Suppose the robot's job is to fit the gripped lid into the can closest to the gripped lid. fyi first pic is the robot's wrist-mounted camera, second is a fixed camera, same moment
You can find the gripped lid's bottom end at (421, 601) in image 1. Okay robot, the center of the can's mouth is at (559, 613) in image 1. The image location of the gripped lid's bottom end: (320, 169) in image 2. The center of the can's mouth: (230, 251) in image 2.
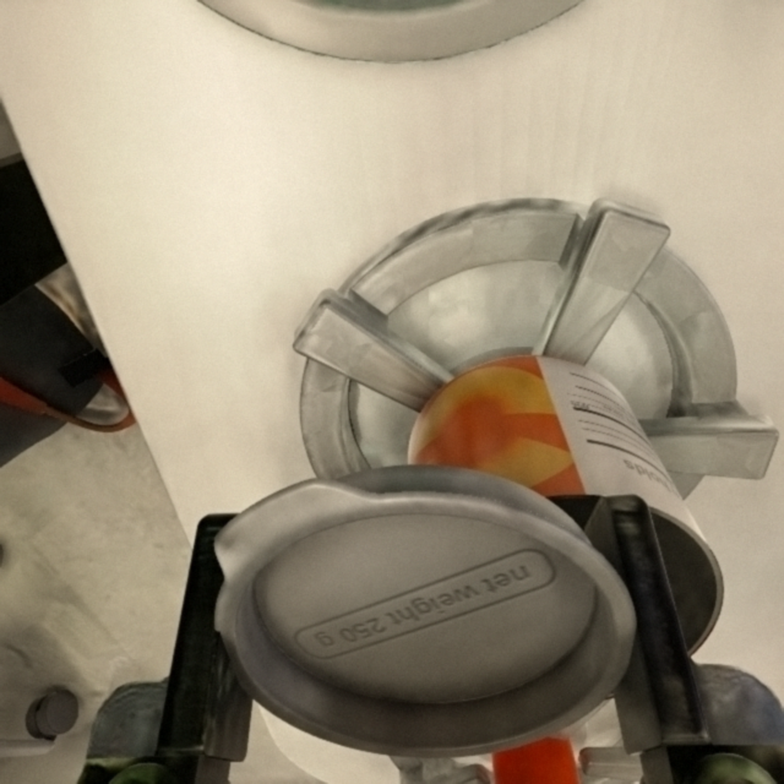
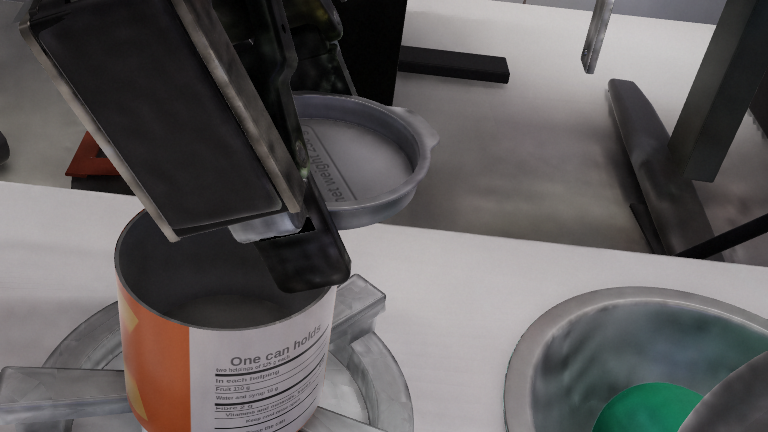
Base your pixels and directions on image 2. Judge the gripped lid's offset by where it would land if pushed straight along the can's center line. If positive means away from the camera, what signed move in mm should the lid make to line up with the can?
-24 mm
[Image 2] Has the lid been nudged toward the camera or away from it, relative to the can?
Away from it
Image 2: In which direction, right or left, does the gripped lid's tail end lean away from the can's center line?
Left
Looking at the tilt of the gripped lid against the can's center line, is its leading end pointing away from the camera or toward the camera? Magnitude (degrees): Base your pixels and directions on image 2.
Toward, 0.7 degrees
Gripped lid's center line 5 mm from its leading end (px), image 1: (421, 626)
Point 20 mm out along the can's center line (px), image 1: (582, 705)
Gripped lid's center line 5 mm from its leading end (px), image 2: (321, 156)
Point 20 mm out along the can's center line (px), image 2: (231, 196)
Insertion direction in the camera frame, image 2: [-0.13, 0.78, 0.61]
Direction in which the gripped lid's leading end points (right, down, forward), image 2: [-0.10, 0.79, 0.60]
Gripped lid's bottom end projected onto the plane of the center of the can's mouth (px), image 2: (316, 206)
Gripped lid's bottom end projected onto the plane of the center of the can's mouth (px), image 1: (421, 540)
